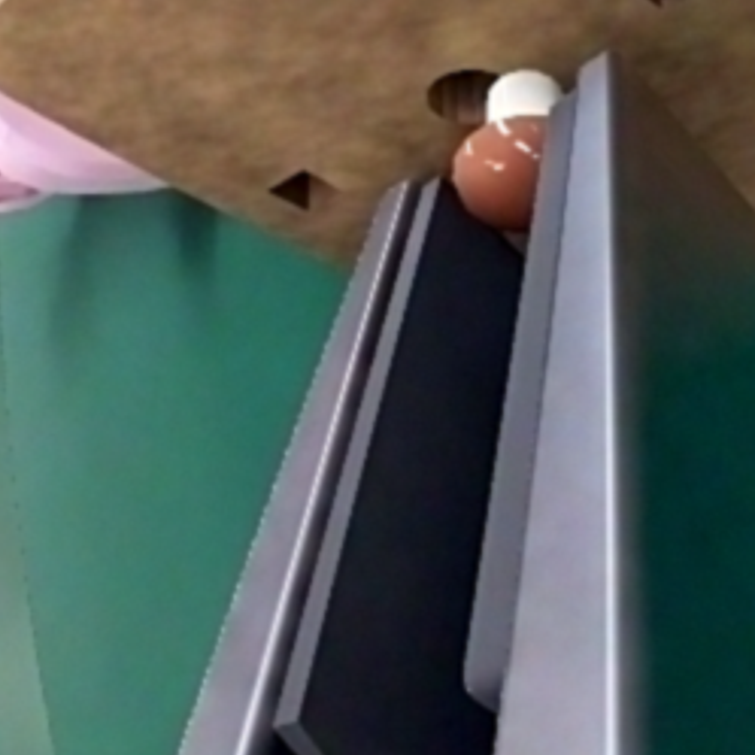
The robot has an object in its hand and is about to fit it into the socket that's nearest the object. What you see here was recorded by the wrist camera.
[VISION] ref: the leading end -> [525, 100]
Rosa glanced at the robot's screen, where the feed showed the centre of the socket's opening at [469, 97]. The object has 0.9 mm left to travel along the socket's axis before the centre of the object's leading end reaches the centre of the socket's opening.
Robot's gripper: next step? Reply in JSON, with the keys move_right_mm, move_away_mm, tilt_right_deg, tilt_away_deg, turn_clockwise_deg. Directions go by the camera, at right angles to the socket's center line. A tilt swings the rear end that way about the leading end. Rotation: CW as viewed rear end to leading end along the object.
{"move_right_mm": -4.9, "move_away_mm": 0.1, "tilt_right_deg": 2, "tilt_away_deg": 12, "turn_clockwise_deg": 0}
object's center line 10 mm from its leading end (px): [529, 179]
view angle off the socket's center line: 52°
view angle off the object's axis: 40°
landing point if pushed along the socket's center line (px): [524, 92]
